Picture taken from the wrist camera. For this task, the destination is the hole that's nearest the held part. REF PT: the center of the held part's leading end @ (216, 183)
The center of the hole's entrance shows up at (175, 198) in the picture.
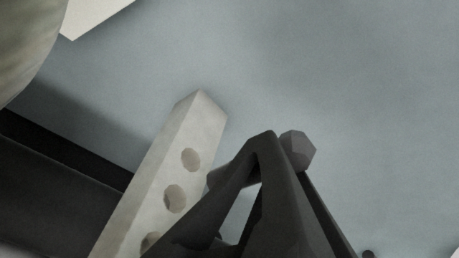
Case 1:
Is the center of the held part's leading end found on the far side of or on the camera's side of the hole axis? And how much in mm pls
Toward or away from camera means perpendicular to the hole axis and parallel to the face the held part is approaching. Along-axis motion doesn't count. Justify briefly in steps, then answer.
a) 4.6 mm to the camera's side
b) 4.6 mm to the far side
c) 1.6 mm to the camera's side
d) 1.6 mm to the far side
Leading end at (216, 183), hole at (175, 198)
Gap along the axis ≈ 31.2 mm
Pushed straight in, it lands at (180, 195)
Its miss has a component of 6.0 px away from the camera
Scale that way ≈ 1.3 px/mm
Offset = 6.0 / 1.3 = 4.6 mm
Answer: b
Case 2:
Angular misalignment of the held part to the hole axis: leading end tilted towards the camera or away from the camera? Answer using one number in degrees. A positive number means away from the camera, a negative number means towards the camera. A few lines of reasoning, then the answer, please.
If it were straight, the held part would be seen about 48° from end-on
It's seen about 51° from end-on
Its tail end leans 51 - 48 = 3° away from the camera, so its leading end points towards the camera
Answer: -3
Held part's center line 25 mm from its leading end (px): (252, 168)
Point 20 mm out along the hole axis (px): (197, 191)
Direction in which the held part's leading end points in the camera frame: [-0.75, 0.40, 0.52]
